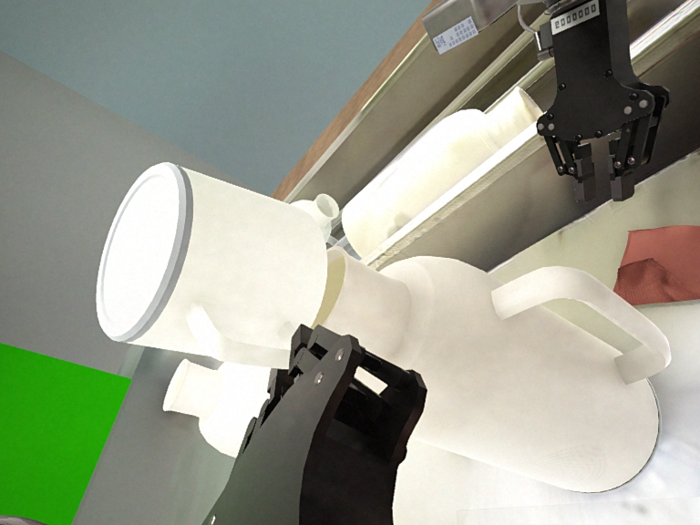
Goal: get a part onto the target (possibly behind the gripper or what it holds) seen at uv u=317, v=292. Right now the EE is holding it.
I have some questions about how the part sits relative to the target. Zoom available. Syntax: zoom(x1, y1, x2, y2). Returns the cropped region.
zoom(120, 120, 450, 450)
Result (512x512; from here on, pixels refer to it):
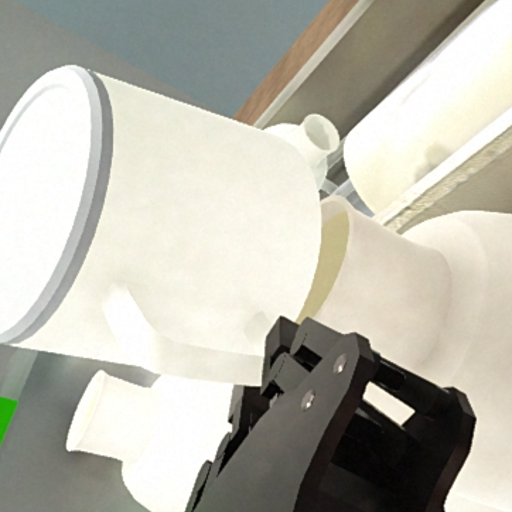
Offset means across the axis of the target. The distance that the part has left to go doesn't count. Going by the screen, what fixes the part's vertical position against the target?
Bring it higher
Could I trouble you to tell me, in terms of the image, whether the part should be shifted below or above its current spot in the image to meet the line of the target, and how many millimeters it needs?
Above, 6 mm
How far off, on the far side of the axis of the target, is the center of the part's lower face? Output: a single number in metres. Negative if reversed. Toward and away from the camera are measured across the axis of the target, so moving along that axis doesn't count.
0.002
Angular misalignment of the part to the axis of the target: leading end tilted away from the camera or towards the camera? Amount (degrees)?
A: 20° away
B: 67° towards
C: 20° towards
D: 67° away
A
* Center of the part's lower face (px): [231, 250]
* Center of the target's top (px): [305, 267]
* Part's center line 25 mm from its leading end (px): [173, 235]
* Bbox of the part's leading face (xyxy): [161, 134, 321, 376]
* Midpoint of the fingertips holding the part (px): [282, 354]
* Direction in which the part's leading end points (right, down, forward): [0.65, 0.24, 0.72]
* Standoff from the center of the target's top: 0.029 m
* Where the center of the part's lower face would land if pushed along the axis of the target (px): [296, 279]
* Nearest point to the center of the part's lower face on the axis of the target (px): [240, 237]
